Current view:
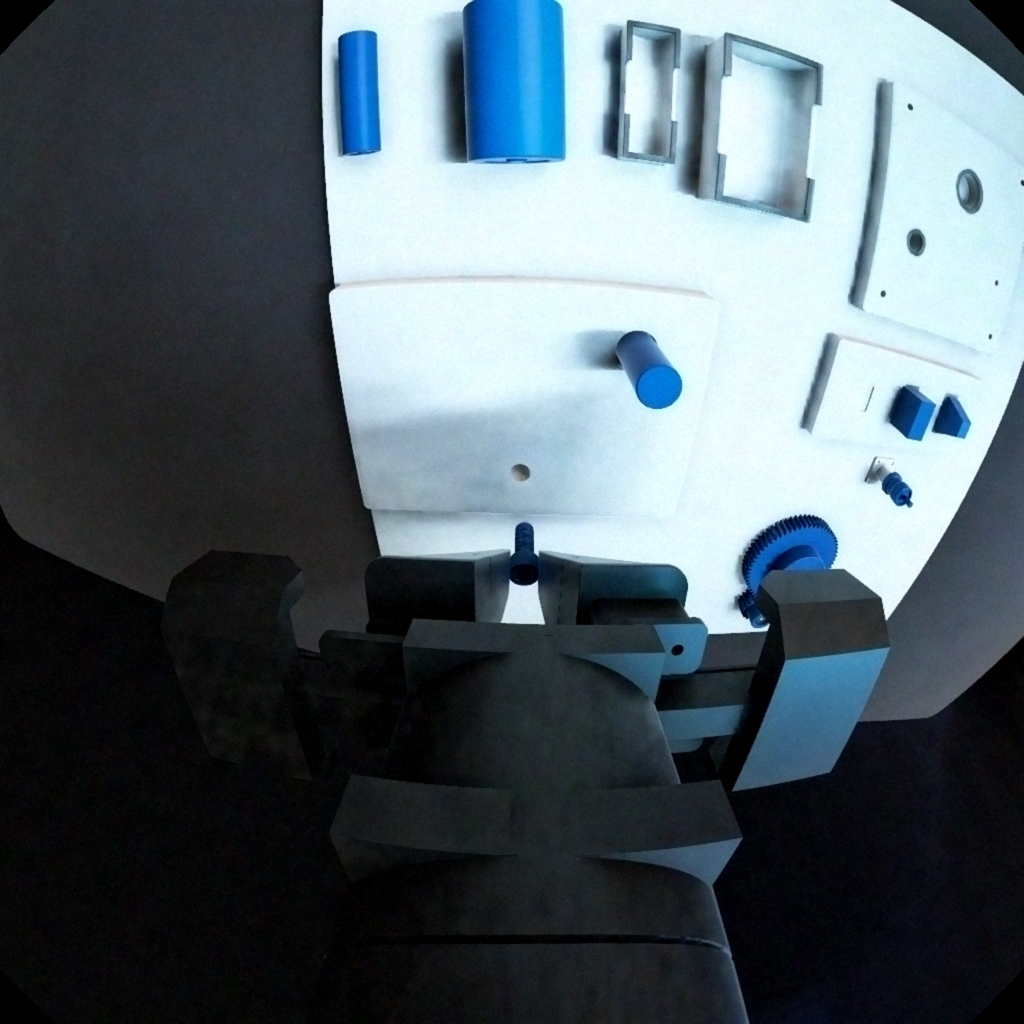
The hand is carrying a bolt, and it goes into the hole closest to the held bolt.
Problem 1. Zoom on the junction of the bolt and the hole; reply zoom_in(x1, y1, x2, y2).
zoom_in(460, 430, 640, 610)
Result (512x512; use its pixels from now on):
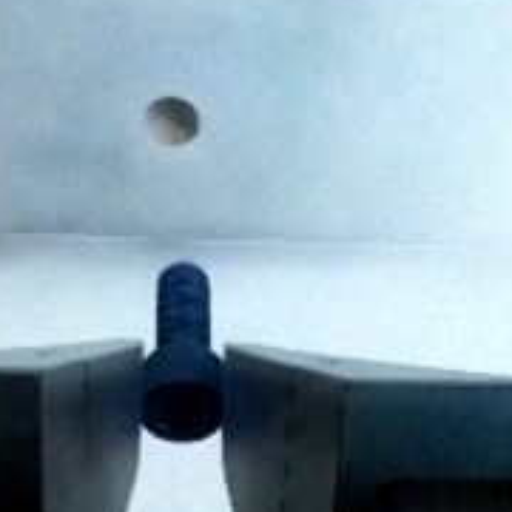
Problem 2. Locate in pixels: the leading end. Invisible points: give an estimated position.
(183, 282)
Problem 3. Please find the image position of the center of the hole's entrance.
(170, 123)
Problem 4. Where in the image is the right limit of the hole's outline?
(199, 123)
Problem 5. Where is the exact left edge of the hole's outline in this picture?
(141, 122)
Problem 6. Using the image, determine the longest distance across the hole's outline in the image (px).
58 px
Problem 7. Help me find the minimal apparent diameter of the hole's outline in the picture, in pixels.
48 px
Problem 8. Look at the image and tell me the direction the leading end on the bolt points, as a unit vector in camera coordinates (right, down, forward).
[0.03, -0.61, 0.80]
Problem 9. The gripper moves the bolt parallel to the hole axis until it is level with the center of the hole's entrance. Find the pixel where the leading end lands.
(184, 209)
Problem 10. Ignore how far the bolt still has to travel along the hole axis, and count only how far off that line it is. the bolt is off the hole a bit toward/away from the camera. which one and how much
away, 16.7 mm
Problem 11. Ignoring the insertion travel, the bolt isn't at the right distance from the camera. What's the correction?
Bring it closer to the camera.
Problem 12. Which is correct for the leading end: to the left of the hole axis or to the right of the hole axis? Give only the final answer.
Right
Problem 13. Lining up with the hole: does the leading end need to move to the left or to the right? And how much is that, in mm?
Left, 2.6 mm
